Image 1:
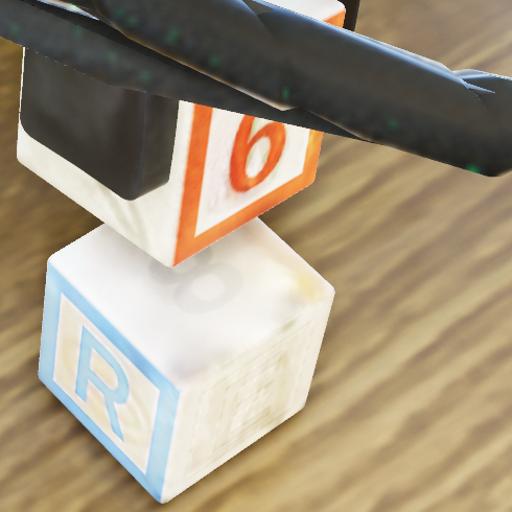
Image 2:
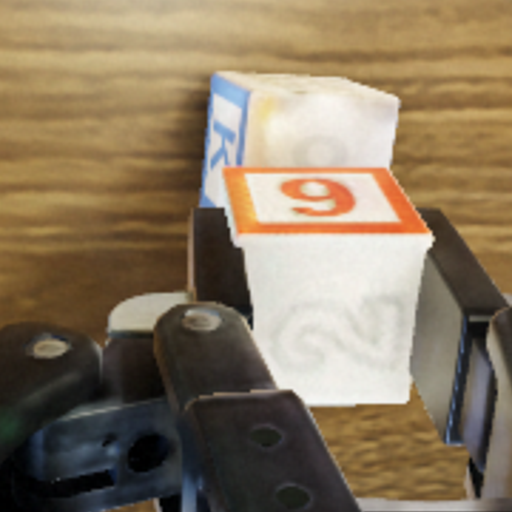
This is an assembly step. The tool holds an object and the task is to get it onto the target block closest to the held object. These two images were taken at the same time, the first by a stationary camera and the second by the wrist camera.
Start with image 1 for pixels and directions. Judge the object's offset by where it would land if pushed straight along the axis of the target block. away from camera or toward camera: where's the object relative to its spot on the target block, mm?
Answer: away from camera, 11 mm

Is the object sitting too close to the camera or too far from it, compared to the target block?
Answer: Too far

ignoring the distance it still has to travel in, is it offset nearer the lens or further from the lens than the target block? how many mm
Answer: further from the lens, 11 mm

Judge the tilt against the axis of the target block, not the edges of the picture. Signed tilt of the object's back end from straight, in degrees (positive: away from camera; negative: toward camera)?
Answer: +11.3°

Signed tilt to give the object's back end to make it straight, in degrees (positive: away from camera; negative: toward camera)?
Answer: -11.3°

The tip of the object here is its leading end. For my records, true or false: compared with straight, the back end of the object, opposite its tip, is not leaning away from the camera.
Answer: False

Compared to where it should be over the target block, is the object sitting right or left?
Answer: left

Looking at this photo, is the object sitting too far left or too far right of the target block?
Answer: It's sitting too far left.

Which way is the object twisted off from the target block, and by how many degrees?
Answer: Counterclockwise, 3.5°

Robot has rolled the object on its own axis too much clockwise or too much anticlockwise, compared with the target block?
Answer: anticlockwise
